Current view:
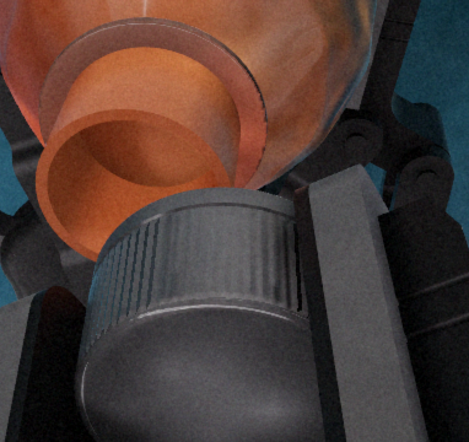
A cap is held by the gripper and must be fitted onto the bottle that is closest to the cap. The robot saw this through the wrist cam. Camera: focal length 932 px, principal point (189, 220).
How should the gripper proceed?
Tilt the cap's tail end 4° to the left, pivoting on its leading end. Move the cap 12.9 mm to the left. Then slide it straight on.
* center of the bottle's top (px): (133, 196)
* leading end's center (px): (224, 292)
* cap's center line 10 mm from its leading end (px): (222, 356)
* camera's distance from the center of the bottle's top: 11.8 cm
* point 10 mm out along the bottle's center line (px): (119, 244)
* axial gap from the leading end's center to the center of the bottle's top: 14.6 mm
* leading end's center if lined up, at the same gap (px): (113, 270)
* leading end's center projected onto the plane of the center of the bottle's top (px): (233, 216)
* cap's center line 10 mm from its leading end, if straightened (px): (217, 354)
